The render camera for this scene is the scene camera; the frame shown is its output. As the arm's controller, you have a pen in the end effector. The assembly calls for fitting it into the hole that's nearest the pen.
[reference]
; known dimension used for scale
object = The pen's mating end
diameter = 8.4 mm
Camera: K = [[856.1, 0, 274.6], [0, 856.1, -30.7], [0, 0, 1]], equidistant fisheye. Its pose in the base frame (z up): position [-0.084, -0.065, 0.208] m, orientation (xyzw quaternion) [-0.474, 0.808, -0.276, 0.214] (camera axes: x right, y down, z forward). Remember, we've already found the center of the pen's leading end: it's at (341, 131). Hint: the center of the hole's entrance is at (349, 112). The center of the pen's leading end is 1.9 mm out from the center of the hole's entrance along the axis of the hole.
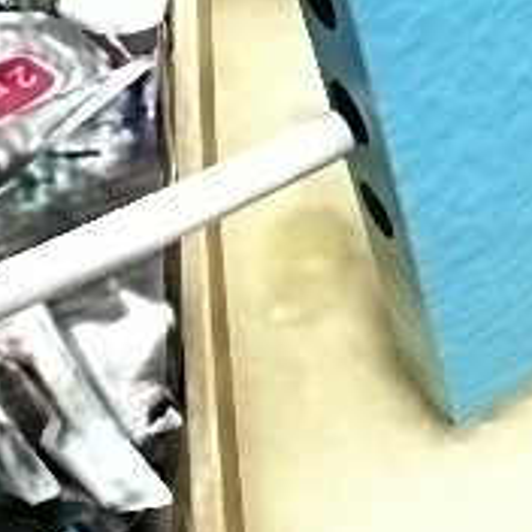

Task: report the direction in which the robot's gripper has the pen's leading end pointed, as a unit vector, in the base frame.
[0.05, -0.99, -0.11]
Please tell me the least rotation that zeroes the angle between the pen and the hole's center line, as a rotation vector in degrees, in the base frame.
[-6, 0, -3]
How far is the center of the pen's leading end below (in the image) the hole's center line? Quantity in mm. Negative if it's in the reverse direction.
+2.2
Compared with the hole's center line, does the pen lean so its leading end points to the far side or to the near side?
Far side
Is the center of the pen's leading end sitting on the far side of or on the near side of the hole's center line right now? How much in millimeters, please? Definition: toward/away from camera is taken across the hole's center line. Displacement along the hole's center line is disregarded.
Far side, 2.7 mm
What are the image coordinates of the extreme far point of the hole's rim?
(341, 116)
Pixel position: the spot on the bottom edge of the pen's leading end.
(352, 152)
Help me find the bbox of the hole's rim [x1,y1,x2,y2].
[330, 79, 368, 145]
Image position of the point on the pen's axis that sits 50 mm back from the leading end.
(72, 259)
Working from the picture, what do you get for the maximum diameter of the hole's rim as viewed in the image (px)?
74 px
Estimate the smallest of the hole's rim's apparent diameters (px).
19 px
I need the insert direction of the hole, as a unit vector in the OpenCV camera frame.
[0.88, -0.40, 0.24]
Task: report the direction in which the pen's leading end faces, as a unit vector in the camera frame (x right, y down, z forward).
[0.86, -0.36, 0.35]
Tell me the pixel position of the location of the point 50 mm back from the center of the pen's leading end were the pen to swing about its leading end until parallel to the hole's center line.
(74, 259)
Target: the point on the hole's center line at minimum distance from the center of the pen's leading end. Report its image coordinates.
(339, 117)
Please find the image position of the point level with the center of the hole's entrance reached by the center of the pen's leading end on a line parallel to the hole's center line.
(351, 126)
